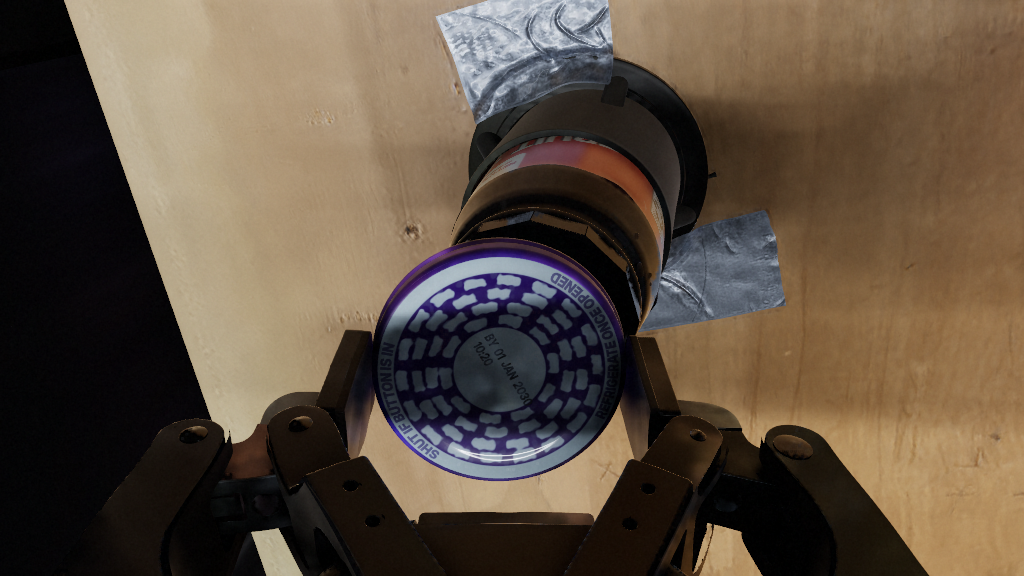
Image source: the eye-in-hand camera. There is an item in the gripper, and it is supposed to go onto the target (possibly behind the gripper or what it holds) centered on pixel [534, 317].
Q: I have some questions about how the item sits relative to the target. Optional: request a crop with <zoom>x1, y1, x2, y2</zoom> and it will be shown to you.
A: <zoom>340, 120, 730, 510</zoom>
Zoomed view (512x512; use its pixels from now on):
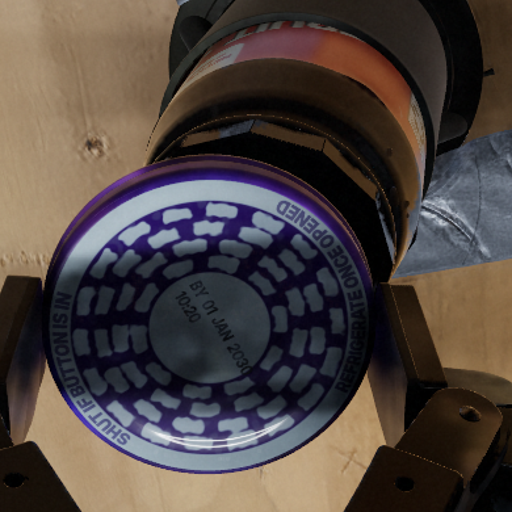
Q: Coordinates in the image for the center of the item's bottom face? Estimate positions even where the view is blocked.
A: (209, 312)
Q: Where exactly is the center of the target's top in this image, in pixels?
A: (255, 259)
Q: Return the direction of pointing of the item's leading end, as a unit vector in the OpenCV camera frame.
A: [-0.03, -0.33, 0.94]
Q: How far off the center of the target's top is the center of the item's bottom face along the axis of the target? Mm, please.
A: 23.9 mm
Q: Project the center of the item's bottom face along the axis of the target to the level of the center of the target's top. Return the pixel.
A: (231, 257)
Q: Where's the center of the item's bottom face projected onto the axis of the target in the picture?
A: (235, 315)
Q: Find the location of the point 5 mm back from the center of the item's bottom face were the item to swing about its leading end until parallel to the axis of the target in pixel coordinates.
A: (203, 326)
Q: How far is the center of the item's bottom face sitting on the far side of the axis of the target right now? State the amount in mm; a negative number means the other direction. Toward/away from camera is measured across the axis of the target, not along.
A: 1.8
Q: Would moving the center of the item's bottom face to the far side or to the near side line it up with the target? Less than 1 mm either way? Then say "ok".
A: Near side
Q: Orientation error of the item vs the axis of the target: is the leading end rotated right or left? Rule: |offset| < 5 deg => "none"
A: Left
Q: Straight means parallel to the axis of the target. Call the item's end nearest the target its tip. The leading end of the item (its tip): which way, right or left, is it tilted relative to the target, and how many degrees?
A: Left, 10°
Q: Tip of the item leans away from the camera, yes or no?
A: Yes
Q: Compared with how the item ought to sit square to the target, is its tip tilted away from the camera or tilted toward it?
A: Away from the camera
